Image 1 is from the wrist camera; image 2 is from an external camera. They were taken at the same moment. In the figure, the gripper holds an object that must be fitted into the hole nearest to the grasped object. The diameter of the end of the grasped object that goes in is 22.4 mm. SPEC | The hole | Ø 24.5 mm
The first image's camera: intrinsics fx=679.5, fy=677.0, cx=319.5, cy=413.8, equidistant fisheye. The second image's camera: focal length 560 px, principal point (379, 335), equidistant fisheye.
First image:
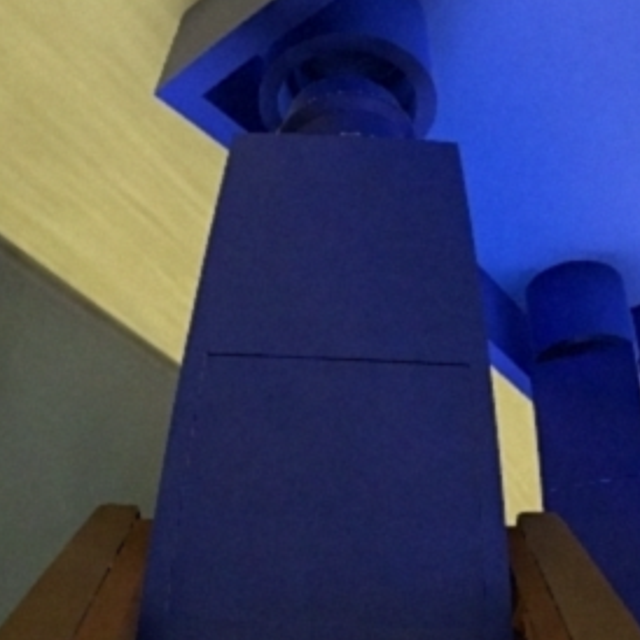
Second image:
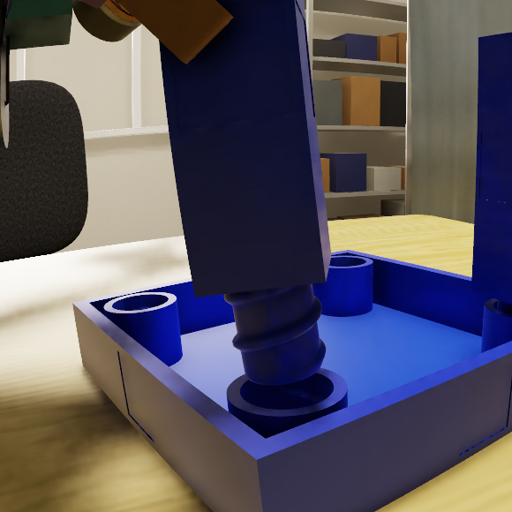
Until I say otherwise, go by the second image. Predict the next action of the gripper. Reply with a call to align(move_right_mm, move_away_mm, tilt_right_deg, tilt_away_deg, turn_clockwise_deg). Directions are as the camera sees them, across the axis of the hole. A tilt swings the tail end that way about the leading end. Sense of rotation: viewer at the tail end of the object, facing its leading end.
align(0.3, 0.4, 6, -1, 0)
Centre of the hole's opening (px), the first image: (347, 106)
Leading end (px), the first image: (344, 123)
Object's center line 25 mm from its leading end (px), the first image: (341, 218)
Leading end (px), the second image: (284, 369)
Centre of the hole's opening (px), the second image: (286, 388)
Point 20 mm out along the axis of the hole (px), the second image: (282, 314)
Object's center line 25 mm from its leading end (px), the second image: (269, 274)
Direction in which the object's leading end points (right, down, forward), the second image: [0.10, 0.94, 0.34]
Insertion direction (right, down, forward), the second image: [-0.01, 0.94, 0.33]
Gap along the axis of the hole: 5.4 mm
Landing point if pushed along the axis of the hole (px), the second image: (285, 388)
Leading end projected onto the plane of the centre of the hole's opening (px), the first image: (345, 105)
